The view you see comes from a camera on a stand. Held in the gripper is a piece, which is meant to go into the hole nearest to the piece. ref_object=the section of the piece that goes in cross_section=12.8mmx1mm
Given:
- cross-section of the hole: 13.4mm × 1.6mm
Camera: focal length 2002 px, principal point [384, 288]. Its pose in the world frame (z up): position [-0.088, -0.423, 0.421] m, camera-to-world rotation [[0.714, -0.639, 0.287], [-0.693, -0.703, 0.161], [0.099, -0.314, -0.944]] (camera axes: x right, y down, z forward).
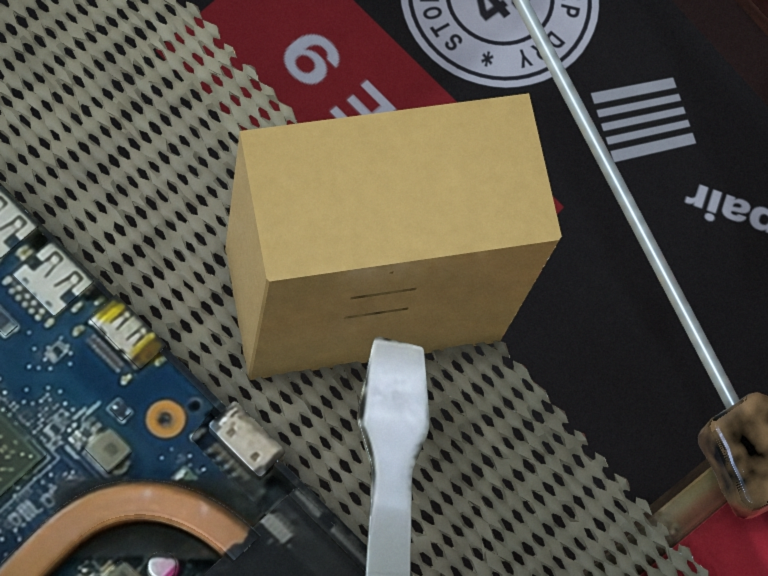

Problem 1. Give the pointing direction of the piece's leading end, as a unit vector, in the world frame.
[0.72, 0.69, -0.01]
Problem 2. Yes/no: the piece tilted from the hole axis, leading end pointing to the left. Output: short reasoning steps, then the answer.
Leading end at [398, 338]
30 mm back along its center line: [392, 490]
If it were straight, that would be at [428, 489]
The difference has a component of 35.4 px to the left
At about 5.31 px/mm, that's 35.4 / 5.31 = 6.7 mm
Its back end leans asin(6.7 / 30) = 13° that way, so its leading end points to the right
So: No
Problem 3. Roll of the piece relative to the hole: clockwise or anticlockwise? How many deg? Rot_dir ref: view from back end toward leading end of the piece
Clockwise, 7°
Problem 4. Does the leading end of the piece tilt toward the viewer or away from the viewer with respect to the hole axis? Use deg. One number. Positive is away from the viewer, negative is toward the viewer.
3
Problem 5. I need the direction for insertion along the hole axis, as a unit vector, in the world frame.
[0.55, 0.84, 0.00]
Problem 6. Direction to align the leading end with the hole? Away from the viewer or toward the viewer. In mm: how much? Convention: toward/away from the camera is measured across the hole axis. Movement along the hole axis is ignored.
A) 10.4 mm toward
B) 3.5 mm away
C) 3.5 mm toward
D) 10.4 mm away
B
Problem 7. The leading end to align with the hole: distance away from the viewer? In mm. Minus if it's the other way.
3.5
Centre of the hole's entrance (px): [383, 293]
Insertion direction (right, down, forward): [-0.19, -0.94, 0.29]
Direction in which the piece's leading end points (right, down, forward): [0.04, -0.94, 0.33]
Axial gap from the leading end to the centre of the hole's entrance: 10.6 mm
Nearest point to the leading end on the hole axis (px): [393, 344]
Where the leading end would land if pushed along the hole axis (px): [387, 287]
